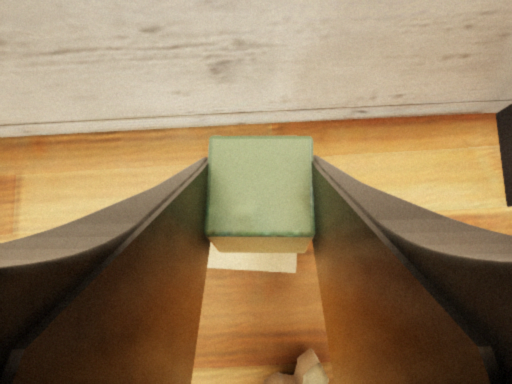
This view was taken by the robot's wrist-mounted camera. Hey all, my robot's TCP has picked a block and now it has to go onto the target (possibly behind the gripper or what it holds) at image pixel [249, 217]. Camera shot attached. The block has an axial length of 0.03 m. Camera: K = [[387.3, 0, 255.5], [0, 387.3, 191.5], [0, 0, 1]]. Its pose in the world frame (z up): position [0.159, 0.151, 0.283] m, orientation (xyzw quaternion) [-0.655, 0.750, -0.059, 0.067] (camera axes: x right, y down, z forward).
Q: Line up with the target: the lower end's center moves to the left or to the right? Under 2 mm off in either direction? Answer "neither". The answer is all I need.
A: left

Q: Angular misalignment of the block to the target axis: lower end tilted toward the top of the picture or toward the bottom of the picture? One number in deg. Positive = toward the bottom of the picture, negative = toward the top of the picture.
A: 7

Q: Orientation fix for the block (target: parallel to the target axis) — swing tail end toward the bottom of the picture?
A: yes

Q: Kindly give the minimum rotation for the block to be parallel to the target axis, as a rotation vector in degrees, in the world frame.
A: [0, -7, 0]

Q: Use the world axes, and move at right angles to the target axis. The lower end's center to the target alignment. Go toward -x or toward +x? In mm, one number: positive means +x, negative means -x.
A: 2

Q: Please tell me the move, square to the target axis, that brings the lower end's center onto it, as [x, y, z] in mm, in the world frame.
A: [2.1, 5.6, 0.0]

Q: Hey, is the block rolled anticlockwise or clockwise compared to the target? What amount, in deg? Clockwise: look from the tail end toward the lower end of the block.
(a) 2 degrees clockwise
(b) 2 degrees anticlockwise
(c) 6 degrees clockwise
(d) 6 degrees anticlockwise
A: b

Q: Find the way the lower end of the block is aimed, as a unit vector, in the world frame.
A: [-0.12, 0.01, -0.99]

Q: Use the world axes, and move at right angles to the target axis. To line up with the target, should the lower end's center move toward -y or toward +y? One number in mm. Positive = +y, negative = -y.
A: 6

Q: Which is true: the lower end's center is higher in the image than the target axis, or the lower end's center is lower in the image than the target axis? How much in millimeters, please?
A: lower, 1 mm

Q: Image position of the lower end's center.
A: [262, 210]

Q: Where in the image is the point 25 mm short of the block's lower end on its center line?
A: [261, 188]

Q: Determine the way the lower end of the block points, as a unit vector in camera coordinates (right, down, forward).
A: [0.03, 0.29, 0.96]

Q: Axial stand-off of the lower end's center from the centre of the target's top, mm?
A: Can't tell exactly when looking along the axis: about 20 to 37 mm. A side view would help.

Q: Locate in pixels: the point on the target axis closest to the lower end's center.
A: [245, 207]

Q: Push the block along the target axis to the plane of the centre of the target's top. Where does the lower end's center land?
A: [262, 220]

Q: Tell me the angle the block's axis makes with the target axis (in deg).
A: 7 degrees
